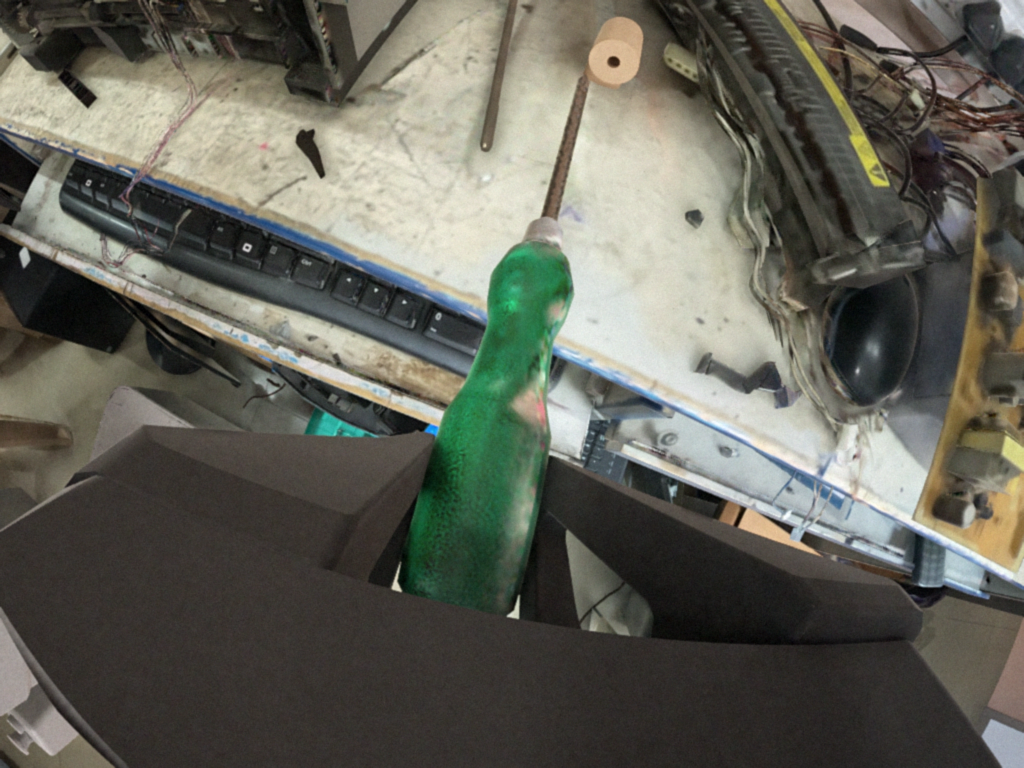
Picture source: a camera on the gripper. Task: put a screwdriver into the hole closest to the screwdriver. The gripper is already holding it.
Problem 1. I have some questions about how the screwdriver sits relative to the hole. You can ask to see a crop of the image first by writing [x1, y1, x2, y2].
[540, 30, 640, 130]
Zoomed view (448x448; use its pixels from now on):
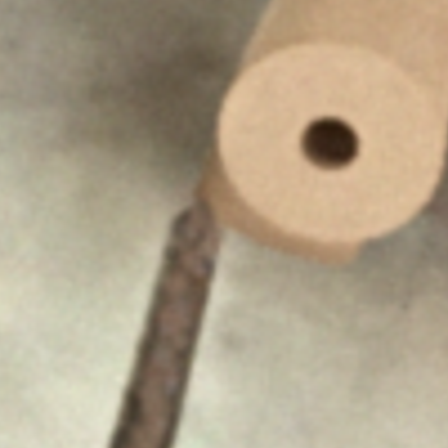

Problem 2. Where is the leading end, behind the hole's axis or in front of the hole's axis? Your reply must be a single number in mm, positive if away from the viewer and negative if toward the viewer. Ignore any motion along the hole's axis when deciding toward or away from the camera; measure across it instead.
3

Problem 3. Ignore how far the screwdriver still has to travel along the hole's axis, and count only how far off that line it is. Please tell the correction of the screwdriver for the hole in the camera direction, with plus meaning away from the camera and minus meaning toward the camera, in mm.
-3 mm
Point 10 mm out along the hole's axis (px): (320, 176)

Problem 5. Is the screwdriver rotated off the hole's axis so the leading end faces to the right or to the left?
Left

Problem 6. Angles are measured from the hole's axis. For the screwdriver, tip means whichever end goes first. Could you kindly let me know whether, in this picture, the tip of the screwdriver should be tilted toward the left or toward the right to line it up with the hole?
The tip should be tilted toward the right.
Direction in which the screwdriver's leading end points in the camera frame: [0.21, -0.89, 0.41]
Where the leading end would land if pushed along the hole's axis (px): (229, 140)
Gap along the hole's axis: 20 mm
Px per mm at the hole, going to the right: 10.5

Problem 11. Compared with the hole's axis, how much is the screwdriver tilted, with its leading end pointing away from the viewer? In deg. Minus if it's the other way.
-5

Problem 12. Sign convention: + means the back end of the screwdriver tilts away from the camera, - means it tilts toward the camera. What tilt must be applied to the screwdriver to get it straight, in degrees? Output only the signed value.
-5
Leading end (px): (201, 205)
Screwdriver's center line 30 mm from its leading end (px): (161, 367)
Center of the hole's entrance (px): (329, 144)
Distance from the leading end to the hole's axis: 10 mm
